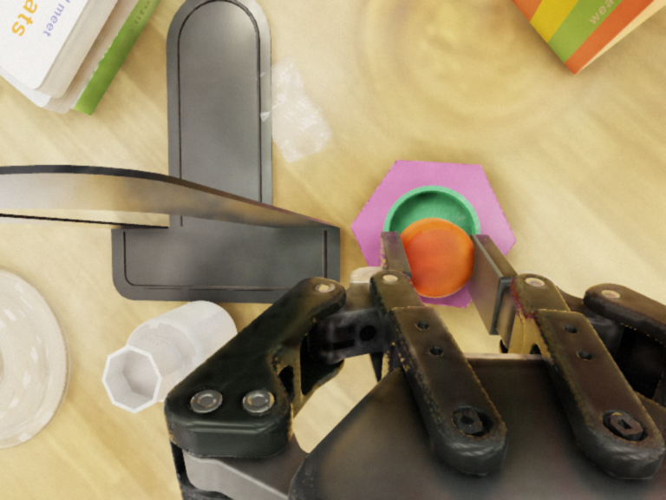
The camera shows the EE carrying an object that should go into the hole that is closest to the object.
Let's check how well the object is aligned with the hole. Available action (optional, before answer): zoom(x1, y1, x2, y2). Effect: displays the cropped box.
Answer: zoom(330, 110, 570, 350)
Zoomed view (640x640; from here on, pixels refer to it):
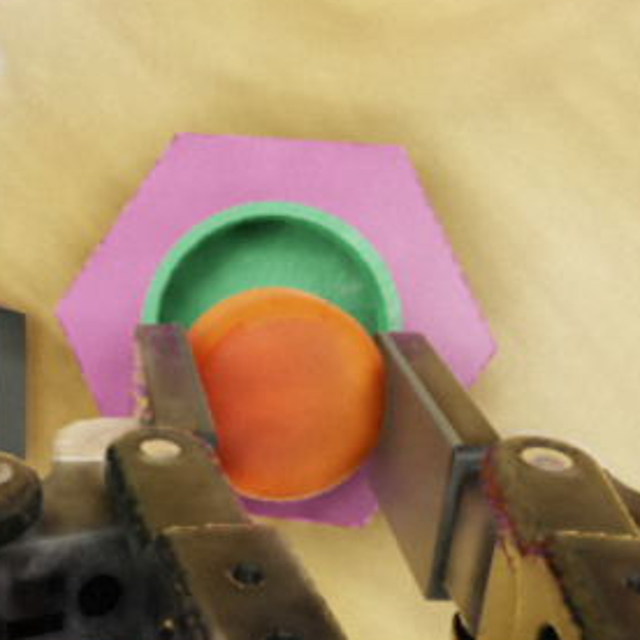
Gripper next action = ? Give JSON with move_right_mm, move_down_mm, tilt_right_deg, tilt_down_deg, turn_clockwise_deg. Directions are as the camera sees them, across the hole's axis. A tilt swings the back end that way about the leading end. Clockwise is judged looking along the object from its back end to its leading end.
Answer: {"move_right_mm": 0.5, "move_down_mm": -8.2, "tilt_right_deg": -10, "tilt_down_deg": -10, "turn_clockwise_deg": 0}
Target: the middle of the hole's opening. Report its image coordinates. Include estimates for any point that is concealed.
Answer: (269, 329)
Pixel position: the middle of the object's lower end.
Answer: (267, 384)
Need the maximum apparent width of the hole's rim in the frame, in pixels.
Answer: 234
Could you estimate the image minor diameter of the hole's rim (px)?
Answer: 226
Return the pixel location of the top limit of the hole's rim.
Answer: (270, 214)
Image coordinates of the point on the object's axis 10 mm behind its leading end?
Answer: (283, 400)
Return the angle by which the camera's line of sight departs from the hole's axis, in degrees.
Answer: 3
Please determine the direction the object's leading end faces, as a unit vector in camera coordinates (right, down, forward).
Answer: [0.00, -0.22, 0.98]
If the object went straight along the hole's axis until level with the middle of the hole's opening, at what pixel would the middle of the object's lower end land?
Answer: (265, 382)
